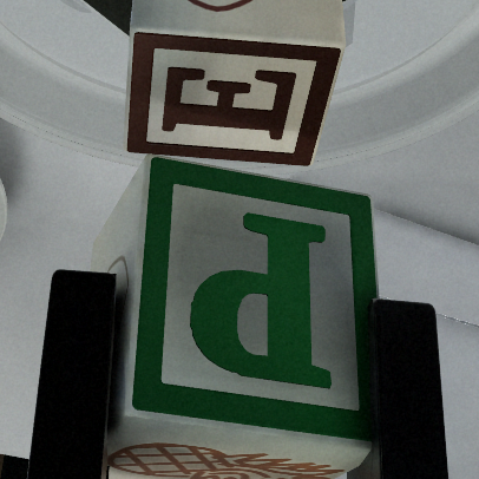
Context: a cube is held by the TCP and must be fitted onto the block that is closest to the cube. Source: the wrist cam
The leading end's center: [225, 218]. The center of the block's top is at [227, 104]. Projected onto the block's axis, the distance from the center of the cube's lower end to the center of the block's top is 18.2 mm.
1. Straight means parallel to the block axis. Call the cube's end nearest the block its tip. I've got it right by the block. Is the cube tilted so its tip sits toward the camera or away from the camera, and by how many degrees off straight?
Tip toward the camera, 7°
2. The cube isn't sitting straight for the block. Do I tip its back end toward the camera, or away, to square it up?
Toward
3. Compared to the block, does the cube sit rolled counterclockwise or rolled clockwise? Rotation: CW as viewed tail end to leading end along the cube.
clockwise
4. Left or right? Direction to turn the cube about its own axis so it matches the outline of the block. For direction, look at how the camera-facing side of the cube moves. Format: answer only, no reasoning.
left
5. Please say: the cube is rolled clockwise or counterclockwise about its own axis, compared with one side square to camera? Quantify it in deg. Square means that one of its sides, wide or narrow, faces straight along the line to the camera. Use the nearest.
18° clockwise
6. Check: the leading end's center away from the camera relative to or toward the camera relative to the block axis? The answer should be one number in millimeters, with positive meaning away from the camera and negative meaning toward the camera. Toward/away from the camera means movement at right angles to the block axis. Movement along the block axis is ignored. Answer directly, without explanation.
0
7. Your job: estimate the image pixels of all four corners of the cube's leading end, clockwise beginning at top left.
[147, 149], [375, 192], [289, 275], [91, 242]
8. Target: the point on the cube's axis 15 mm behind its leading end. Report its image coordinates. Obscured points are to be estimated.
[222, 334]
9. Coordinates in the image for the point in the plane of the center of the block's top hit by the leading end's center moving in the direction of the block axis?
[227, 106]
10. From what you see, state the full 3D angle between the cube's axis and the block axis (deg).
7
